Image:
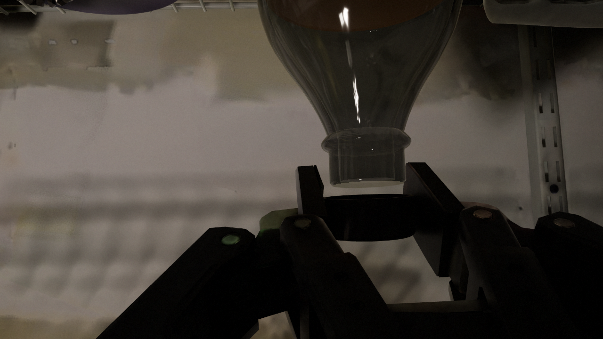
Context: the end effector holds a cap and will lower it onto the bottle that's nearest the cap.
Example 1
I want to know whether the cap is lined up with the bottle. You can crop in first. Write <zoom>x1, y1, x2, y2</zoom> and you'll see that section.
<zoom>280, 120, 430, 270</zoom>
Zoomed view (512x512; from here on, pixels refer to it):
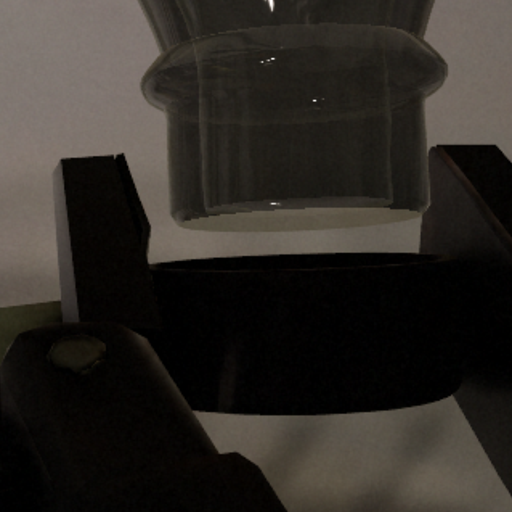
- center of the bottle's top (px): (297, 222)
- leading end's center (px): (298, 261)
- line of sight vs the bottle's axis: 84 deg
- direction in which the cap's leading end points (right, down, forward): [-0.04, -1.00, 0.01]
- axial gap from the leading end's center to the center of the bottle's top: 3.6 mm
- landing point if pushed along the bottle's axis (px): (296, 223)

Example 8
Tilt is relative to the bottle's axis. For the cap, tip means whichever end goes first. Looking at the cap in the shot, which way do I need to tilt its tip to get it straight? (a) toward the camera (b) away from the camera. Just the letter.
b

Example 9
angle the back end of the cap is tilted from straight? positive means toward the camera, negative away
-7°
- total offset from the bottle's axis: 0.7 mm
